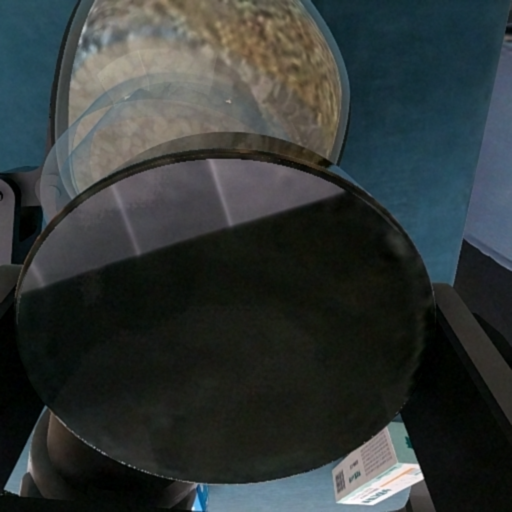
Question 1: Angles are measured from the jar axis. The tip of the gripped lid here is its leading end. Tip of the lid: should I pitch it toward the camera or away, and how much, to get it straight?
Toward, 16.7°

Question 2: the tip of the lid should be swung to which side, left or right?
left

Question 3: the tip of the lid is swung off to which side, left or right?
right

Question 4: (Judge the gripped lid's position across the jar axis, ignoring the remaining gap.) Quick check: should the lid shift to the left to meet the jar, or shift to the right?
It should shift to the left.
